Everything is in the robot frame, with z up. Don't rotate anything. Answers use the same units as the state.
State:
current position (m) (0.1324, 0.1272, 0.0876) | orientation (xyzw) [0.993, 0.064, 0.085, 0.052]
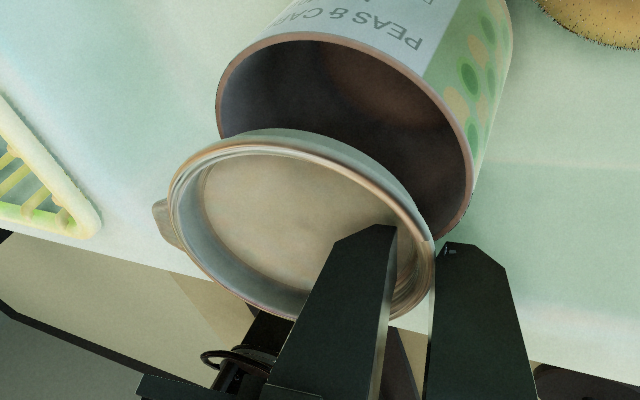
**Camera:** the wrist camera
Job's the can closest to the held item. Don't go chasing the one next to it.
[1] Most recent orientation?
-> [0.993, 0.064, 0.085, 0.052]

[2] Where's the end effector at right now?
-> (0.1324, 0.1272, 0.0876)
